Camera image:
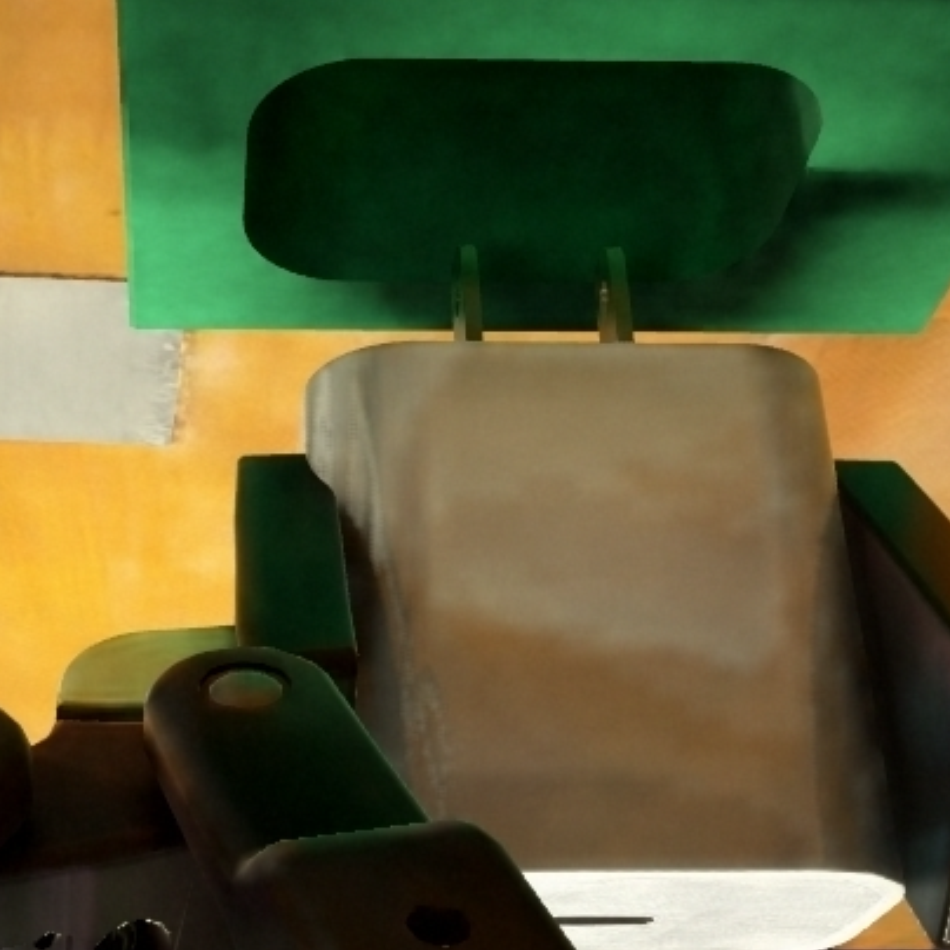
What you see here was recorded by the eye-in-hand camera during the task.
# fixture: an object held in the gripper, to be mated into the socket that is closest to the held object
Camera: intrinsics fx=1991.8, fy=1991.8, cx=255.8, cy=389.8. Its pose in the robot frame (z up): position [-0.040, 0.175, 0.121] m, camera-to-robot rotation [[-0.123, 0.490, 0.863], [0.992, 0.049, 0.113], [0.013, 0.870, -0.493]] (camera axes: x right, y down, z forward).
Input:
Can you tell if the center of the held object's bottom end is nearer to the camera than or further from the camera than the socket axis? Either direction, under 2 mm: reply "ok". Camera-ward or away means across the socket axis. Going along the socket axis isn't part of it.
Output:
Further
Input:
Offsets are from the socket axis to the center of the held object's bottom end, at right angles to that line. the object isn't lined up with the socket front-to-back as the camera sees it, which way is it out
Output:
back, away from the camera
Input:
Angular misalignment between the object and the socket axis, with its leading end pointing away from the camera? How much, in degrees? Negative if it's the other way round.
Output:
-1
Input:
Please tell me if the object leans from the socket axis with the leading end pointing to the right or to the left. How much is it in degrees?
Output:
0 deg
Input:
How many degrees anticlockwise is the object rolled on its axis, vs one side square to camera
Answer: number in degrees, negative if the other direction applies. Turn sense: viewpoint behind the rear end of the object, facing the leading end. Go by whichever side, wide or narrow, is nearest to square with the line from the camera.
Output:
-12
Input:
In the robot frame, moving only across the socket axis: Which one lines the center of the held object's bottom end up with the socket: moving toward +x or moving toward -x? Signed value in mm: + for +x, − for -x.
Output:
-10
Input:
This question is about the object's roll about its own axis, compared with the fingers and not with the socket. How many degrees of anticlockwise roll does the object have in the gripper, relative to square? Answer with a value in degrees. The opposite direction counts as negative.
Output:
0
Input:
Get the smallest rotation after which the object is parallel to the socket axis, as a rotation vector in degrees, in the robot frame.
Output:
[0, -1, 0]
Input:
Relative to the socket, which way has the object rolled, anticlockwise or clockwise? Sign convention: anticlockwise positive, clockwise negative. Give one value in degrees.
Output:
0
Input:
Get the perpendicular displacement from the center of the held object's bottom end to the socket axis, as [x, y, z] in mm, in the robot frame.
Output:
[-9.6, -3.3, 0.0]
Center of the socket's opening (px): (522, 180)
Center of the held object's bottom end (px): (534, 255)
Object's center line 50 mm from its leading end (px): (587, 818)
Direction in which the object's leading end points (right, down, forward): [-0.01, -0.88, 0.48]
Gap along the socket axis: 1 mm
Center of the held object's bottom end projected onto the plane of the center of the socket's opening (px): (533, 246)
